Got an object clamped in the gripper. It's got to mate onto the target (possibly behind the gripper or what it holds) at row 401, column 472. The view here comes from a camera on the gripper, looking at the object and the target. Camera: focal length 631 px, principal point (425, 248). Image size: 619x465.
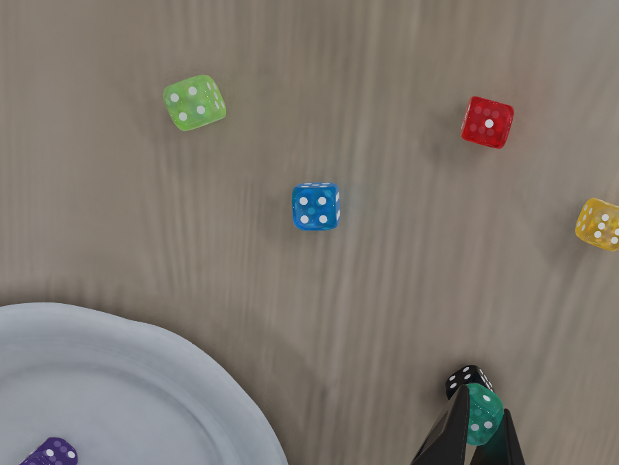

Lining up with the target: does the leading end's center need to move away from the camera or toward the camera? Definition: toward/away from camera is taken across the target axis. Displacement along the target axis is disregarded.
away
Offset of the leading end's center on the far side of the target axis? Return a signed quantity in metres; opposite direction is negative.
-0.0049
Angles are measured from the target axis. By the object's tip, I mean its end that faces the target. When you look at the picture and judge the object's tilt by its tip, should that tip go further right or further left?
The tip should go further left.
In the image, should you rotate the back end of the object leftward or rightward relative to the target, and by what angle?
Rightward, 6°
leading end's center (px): (474, 401)
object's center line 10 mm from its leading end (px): (475, 419)
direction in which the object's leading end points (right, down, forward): [0.07, -0.34, 0.94]
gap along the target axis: 0.0094 m
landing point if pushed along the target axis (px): (472, 388)
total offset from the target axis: 0.0050 m
